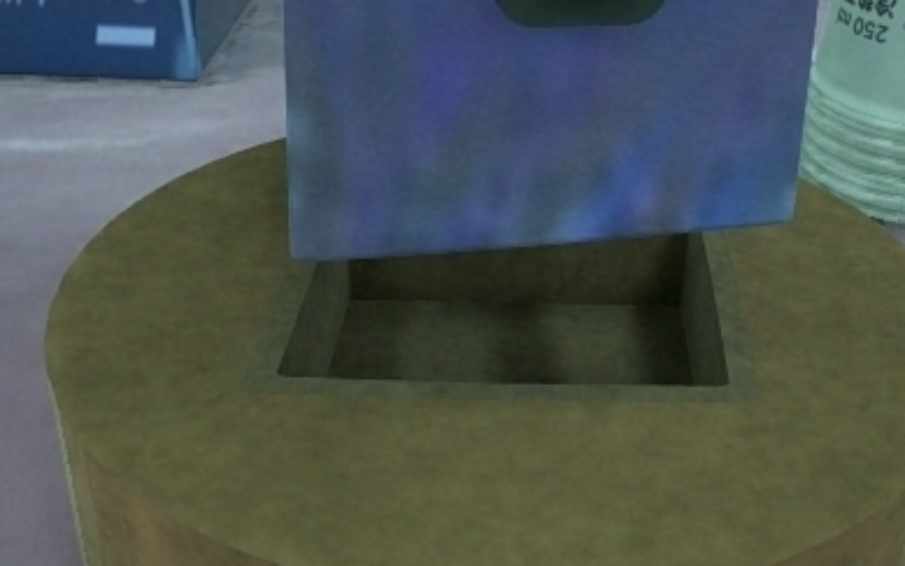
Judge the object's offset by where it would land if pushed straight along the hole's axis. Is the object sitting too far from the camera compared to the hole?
No

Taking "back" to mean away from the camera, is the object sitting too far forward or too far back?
too far forward

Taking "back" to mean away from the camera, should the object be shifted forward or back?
back

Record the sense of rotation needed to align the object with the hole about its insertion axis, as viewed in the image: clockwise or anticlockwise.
clockwise

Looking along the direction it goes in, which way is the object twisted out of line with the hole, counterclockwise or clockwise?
It's twisted 11° counterclockwise out of line.
